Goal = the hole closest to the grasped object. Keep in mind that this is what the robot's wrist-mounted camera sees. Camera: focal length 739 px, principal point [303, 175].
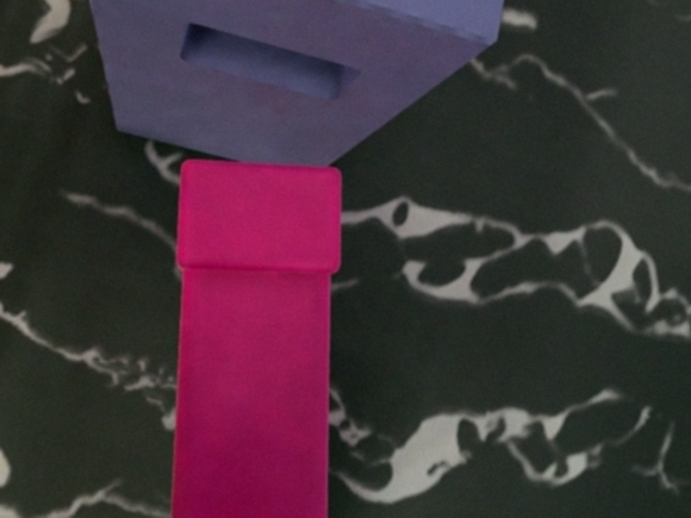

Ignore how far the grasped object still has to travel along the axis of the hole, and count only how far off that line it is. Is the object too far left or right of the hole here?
right
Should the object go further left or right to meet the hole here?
left
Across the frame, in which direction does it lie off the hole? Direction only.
right
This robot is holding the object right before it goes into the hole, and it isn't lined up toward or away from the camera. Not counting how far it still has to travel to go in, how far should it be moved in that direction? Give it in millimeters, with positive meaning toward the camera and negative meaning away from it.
+2.4 mm
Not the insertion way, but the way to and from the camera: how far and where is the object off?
2.4 mm too far from the camera
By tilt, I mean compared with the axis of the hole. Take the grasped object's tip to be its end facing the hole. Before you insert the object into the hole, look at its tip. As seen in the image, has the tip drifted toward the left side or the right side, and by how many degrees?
The left side, 11 degrees
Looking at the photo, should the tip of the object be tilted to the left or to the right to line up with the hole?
To the right.
